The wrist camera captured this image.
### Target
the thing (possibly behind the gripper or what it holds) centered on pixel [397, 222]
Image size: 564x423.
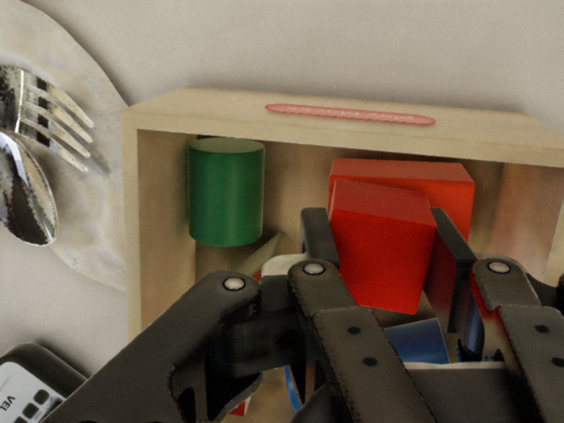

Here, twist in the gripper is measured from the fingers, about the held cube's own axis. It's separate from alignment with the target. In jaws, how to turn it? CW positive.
-7°
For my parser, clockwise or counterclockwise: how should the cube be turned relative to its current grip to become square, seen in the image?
counterclockwise
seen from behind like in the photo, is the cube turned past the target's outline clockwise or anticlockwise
clockwise
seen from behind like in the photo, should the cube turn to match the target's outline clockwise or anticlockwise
anticlockwise
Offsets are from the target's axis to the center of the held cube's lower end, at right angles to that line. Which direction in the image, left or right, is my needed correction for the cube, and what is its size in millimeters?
Right, 8.6 mm
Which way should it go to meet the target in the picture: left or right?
Right
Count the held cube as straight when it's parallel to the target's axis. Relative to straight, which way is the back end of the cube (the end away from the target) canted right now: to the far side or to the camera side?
Far side
